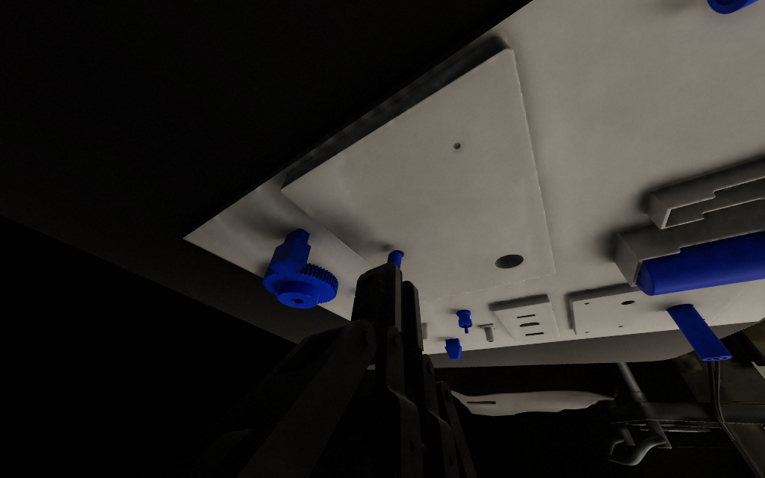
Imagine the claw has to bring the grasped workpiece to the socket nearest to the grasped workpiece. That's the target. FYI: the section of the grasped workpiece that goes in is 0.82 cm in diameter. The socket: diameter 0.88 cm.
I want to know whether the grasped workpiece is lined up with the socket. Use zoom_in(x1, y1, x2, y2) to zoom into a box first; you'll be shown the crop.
zoom_in(350, 180, 450, 280)
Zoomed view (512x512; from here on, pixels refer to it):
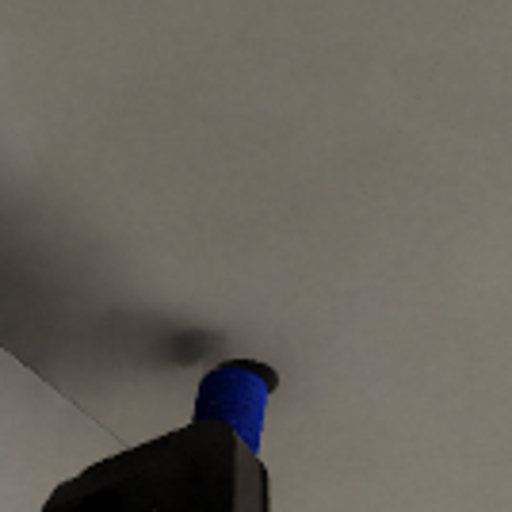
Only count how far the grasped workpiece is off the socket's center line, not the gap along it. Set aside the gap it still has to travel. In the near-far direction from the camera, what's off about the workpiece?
It's too near the camera.
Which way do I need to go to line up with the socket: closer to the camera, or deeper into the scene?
Deeper into the scene.
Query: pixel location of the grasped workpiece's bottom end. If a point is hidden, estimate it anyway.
(233, 389)
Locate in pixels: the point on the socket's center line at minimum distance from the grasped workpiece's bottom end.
(241, 417)
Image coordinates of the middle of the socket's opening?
(241, 380)
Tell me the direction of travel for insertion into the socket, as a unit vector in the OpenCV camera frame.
[0.04, -0.79, 0.61]
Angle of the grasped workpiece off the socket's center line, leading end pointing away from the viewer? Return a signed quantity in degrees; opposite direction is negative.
5
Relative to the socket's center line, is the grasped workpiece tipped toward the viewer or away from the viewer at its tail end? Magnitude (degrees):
5° toward
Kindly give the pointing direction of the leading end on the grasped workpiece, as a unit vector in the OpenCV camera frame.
[0.18, -0.73, 0.66]
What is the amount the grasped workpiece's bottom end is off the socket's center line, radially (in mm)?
6
